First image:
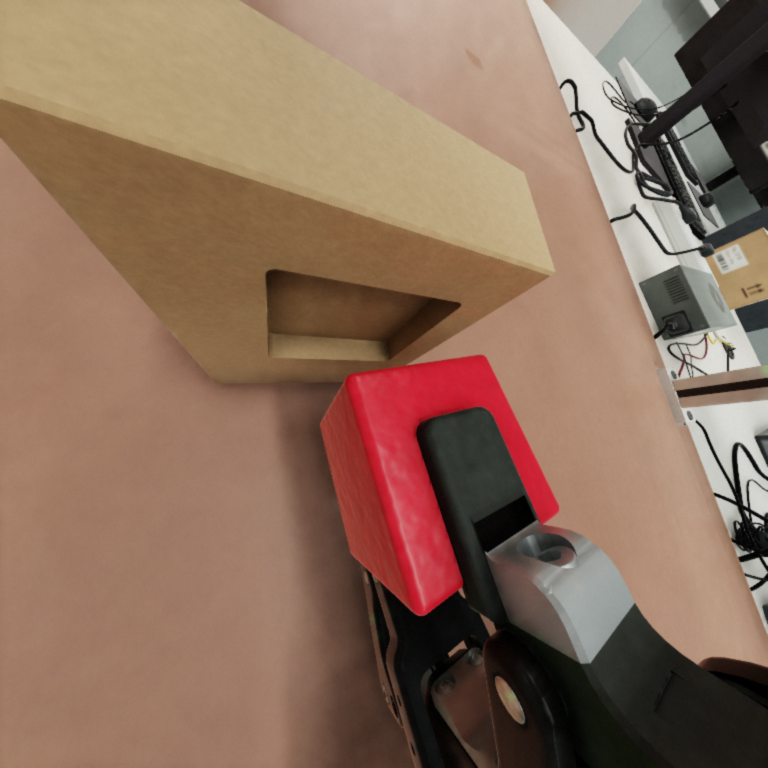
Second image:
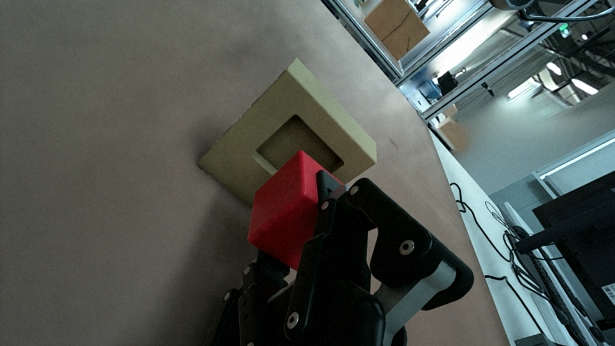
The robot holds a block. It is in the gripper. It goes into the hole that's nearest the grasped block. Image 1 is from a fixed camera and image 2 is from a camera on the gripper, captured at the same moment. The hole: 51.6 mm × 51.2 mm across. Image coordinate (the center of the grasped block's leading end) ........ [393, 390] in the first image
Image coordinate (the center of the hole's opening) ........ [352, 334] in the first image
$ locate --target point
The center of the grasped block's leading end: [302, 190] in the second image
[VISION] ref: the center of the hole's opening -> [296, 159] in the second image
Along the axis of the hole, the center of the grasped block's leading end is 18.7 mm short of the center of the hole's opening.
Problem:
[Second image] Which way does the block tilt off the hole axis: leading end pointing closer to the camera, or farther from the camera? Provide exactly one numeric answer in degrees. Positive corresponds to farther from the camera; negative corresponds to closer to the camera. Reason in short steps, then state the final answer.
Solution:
Leading end at [302, 190]
30 mm back along its center line: [303, 217]
If it were straight, that would be at [293, 217]
The difference has a component of 2.4 px closer to the camera
At about 1.19 px/mm, that's 2.4 / 1.19 = 2.0 mm
Its back end leans asin(2.0 / 30) = 4° that way, so its leading end points farther from the camera
=> 4
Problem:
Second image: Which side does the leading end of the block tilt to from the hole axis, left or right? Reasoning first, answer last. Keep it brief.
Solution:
Leading end at [302, 190]
30 mm back along its center line: [303, 217]
If it were straight, that would be at [293, 217]
The difference has a component of 9.4 px right
At about 1.58 px/mm, that's 9.4 / 1.58 = 5.9 mm
Its back end leans asin(5.9 / 30) = 11° that way, so its leading end points left
=> Left
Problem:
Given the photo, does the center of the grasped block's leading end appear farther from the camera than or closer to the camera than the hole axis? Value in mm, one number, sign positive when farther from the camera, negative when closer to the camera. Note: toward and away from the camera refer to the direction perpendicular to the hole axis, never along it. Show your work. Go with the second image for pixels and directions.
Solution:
The second image: leading end at [302, 190], hole at [296, 159]
The first image: leading end at [393, 390], hole at [352, 334]
Let g be the gap along the axis, d the offset away from the second image's camera, and s the offset to the right in the second image
s ≈ 11.2 mm
In the second image it looks 19.3 mm out along the axis: 0.53 g + 0.85 d - 0.04 s = 19.3
In the first image it looks 21.2 mm out along the axis: 0.91 g + 0.42 d - 0.06 s = 21.2
Solving: g = 18.7 mm, d = 11.6 mm
=> 11.6
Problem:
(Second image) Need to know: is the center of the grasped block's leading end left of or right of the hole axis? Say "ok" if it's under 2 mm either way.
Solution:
Right
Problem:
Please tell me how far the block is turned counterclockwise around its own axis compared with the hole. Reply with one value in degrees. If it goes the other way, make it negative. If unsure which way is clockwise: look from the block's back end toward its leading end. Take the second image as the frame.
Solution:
1
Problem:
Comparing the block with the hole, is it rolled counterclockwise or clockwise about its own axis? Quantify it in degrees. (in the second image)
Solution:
1° counterclockwise
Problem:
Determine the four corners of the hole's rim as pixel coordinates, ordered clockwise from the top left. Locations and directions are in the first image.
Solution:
[264, 267], [464, 303], [387, 361], [268, 357]
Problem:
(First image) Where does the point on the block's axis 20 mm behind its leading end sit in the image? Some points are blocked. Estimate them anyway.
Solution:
[411, 443]
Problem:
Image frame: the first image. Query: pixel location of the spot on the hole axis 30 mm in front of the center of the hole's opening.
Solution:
[361, 424]
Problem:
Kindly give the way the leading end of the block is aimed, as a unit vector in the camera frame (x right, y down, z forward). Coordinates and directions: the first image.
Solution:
[-0.31, -0.91, 0.28]
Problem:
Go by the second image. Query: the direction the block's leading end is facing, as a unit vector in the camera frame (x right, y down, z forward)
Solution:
[-0.05, -0.53, 0.85]
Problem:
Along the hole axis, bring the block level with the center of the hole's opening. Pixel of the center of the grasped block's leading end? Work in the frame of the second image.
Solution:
[306, 176]
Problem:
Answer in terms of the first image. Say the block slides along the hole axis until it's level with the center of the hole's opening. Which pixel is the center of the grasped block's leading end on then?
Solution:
[387, 343]
